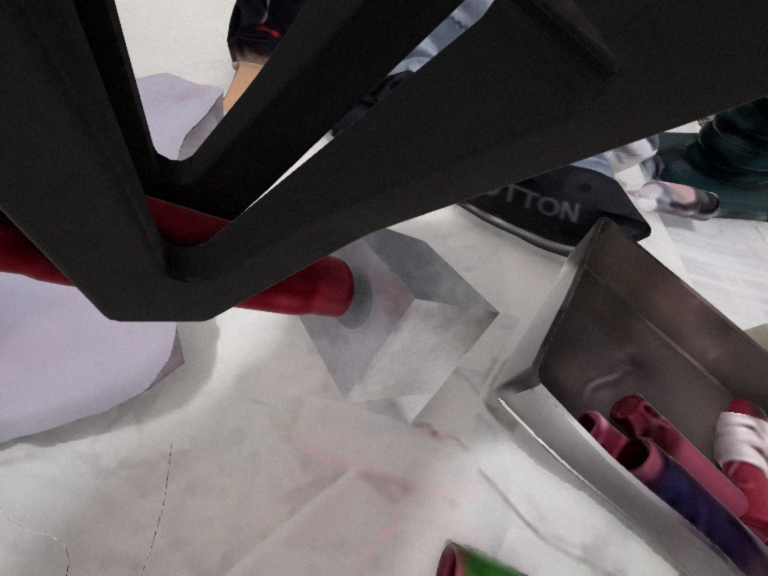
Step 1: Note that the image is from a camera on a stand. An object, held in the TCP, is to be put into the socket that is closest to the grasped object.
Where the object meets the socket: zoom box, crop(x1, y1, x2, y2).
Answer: crop(280, 220, 430, 370)
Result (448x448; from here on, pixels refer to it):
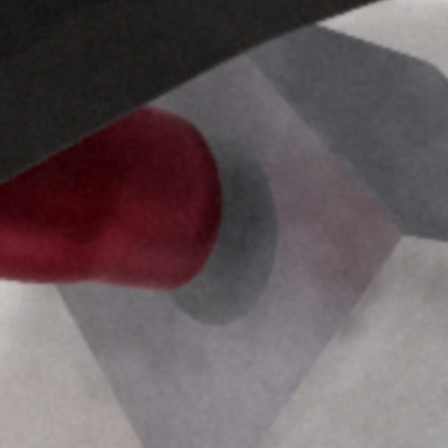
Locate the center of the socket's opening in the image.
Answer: (209,225)
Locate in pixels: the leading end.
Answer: (161,200)
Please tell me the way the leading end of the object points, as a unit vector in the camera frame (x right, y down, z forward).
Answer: [0.65, 0.16, 0.74]
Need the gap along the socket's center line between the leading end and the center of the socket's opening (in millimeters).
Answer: 6 mm
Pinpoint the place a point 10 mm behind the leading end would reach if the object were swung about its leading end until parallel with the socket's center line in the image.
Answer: (45,181)
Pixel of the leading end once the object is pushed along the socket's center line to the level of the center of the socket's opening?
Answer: (224,210)
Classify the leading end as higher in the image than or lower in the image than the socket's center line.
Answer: higher
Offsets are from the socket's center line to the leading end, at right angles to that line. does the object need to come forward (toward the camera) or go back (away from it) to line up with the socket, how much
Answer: back, 2 mm
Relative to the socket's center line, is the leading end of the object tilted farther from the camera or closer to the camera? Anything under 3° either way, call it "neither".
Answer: farther
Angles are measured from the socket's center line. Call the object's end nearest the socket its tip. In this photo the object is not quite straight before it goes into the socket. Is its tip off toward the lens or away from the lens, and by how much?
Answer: Away from the lens, 4°
